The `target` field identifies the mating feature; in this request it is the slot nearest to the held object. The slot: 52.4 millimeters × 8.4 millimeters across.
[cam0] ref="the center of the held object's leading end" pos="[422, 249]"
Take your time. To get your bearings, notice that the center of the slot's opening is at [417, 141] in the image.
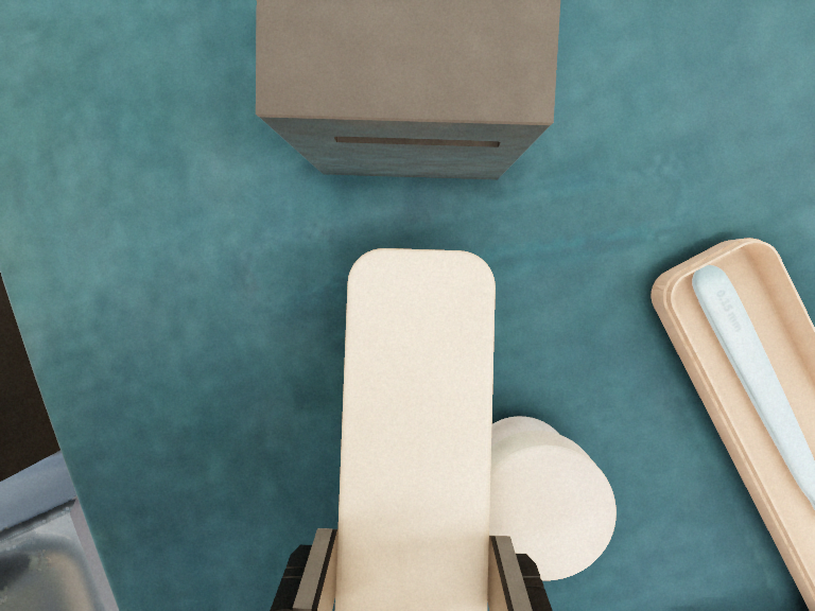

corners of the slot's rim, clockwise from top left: [332, 136], [502, 141], [498, 147], [336, 142]
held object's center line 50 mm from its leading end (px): [417, 395]
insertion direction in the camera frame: [0.03, -1.00, -0.09]
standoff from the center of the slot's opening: 34 mm
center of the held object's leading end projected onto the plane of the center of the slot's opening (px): [426, 150]
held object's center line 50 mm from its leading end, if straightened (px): [417, 391]
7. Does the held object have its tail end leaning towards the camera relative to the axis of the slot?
yes
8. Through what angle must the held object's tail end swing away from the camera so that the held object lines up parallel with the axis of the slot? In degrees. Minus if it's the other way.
7.9
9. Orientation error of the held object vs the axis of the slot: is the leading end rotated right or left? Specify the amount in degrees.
left, 0.2 degrees
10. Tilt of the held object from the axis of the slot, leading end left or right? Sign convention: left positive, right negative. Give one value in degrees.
0.2
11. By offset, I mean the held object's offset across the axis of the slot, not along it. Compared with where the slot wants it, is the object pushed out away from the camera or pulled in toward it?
Pushed out
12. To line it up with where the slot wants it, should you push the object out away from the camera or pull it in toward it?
Pull in
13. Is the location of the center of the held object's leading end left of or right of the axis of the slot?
right
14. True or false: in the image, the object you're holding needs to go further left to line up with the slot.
True
